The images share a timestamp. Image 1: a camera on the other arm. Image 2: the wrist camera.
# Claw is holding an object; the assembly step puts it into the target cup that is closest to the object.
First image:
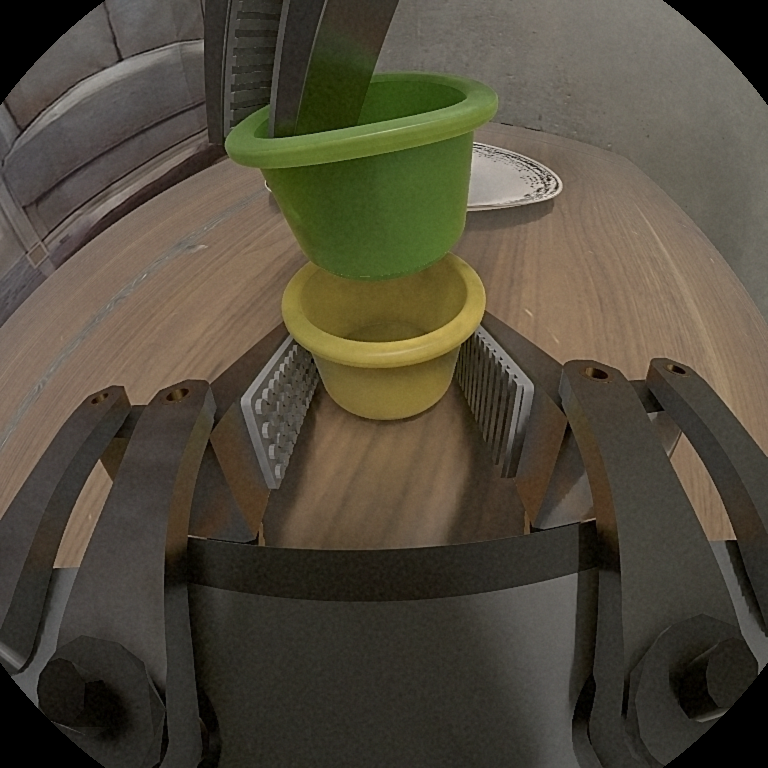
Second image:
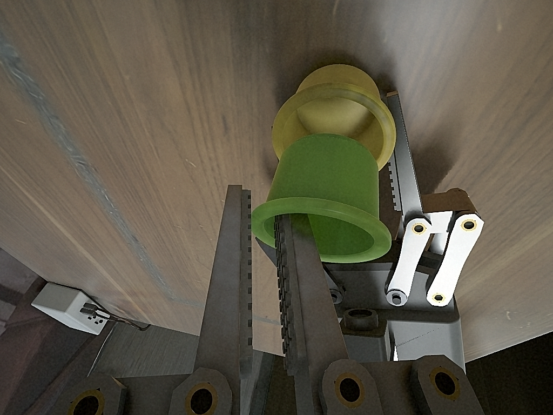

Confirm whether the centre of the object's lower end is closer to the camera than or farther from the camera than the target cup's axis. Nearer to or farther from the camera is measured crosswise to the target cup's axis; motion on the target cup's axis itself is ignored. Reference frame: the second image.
closer
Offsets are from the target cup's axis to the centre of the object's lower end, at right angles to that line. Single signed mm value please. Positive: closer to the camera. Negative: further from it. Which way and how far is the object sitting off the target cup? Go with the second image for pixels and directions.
1.9
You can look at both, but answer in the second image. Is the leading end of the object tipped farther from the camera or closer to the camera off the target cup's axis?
closer
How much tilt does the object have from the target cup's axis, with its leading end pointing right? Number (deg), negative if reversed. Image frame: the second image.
+1
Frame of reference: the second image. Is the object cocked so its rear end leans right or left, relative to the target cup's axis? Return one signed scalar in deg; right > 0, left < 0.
-1
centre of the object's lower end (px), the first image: [382, 229]
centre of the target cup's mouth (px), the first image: [382, 282]
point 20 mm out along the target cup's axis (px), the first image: [377, 212]
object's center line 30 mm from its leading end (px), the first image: [359, 114]
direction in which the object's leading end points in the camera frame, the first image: [0.14, 0.44, 0.89]
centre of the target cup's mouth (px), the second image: [330, 145]
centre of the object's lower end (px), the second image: [328, 163]
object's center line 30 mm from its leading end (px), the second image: [317, 229]
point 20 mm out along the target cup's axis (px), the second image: [326, 175]
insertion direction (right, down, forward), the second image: [0.20, -0.75, 0.62]
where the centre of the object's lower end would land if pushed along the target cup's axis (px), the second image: [331, 141]
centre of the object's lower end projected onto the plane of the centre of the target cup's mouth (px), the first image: [385, 278]
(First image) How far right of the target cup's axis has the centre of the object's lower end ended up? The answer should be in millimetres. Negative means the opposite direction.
+0.8
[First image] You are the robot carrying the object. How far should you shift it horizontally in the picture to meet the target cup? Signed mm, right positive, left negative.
-0.8 mm
